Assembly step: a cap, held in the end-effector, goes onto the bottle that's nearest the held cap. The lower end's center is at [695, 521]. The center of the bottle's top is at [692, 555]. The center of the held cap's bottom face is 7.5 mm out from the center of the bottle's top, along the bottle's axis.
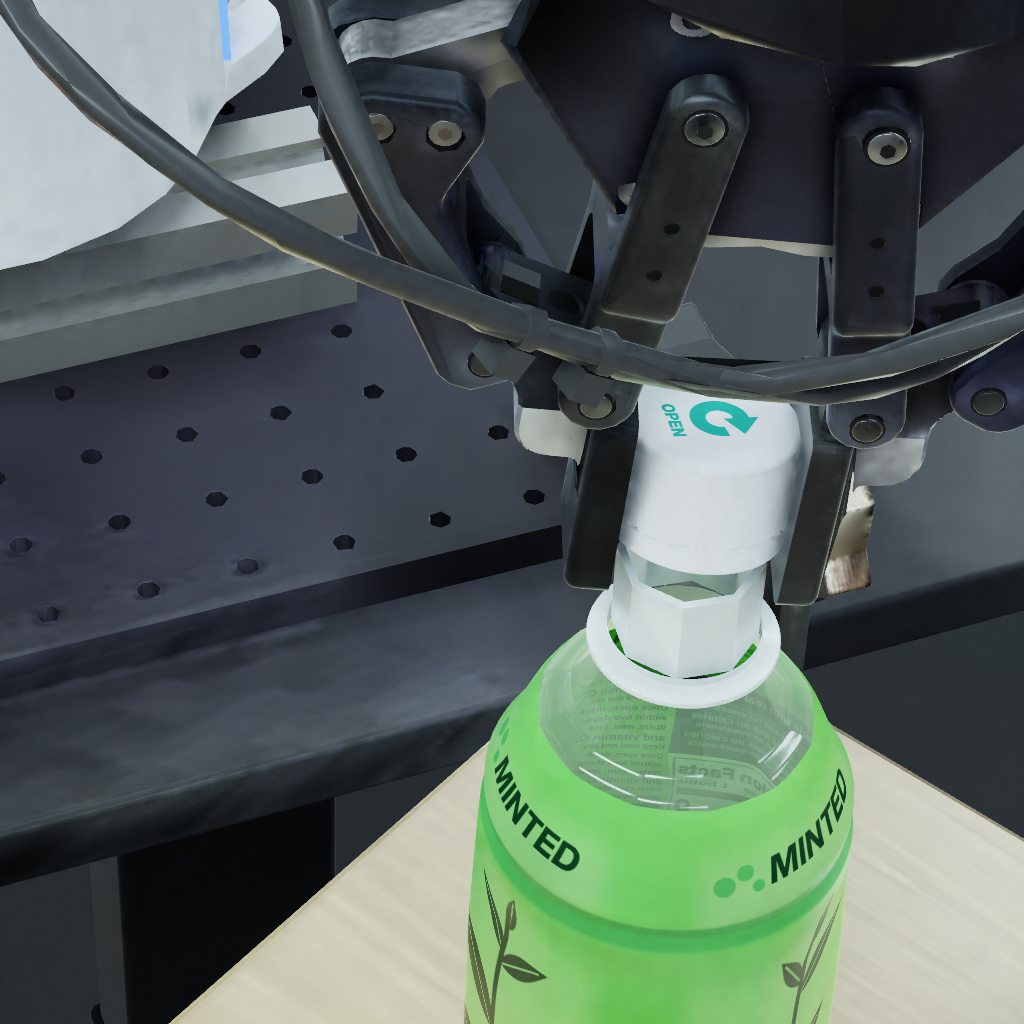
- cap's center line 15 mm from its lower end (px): [708, 446]
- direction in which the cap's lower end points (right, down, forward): [-0.11, 0.80, 0.59]
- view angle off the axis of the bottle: 45.6 degrees
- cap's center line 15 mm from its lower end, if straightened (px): [702, 454]
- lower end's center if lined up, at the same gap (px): [695, 522]
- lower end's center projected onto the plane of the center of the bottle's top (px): [692, 554]
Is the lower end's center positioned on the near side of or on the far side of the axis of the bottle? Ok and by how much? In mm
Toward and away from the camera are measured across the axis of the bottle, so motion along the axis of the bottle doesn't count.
0 mm
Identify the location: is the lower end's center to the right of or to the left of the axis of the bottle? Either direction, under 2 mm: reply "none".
none
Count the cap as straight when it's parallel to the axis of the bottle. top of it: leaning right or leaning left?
right
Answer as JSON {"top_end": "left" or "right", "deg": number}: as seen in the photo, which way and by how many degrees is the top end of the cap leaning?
{"top_end": "right", "deg": 3.3}
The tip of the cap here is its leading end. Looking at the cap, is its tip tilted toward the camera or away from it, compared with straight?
toward
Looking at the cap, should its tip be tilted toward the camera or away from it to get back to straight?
away
